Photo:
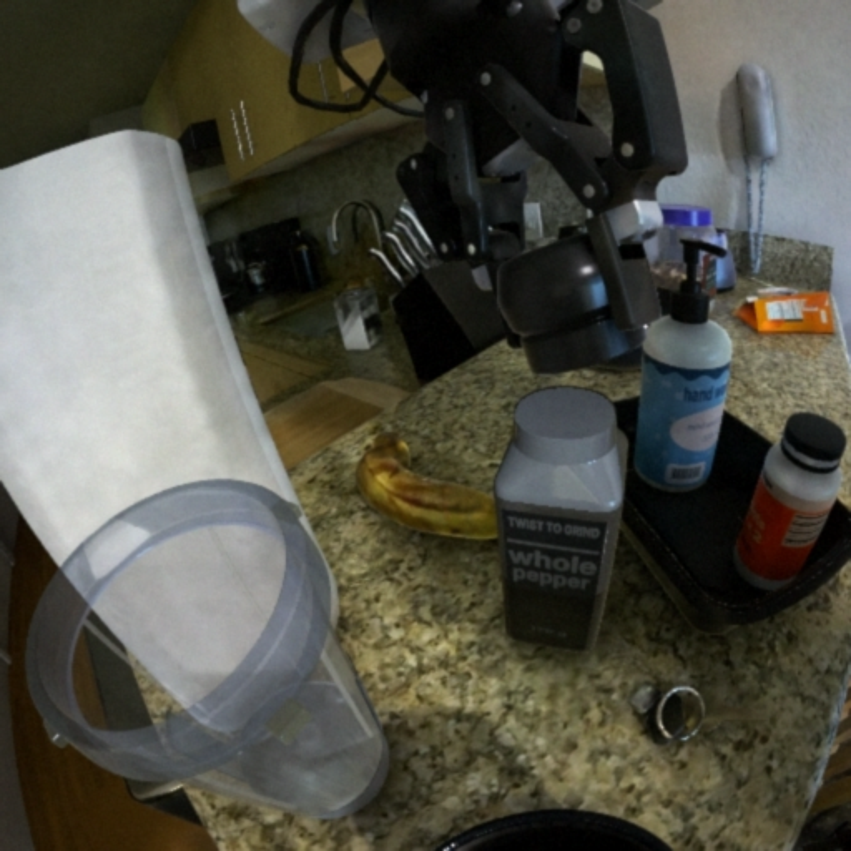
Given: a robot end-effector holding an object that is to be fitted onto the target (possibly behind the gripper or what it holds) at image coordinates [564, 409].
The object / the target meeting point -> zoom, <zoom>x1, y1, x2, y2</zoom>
<zoom>410, 190, 710, 490</zoom>
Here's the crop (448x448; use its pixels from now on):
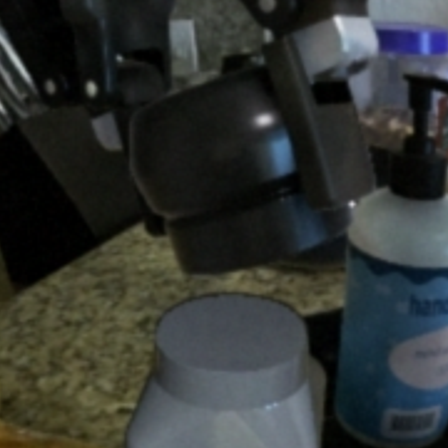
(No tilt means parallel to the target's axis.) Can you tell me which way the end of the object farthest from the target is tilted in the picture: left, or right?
Left
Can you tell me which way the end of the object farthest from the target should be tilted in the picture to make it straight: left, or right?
Right
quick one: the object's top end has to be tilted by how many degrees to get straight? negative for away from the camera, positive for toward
+12°
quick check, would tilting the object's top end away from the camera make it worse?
yes
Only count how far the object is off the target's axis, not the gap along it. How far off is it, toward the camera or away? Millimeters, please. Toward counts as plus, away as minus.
-4.5 mm
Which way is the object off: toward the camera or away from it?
Away from the camera, 4.5 mm.
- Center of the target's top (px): (230, 328)
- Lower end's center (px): (267, 243)
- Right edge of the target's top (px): (309, 328)
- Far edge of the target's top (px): (232, 291)
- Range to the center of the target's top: 17.7 cm
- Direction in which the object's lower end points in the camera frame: [0.37, 0.90, 0.23]
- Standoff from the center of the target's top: 22.5 mm
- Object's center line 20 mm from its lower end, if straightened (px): (265, 168)
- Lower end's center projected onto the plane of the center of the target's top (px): (266, 319)
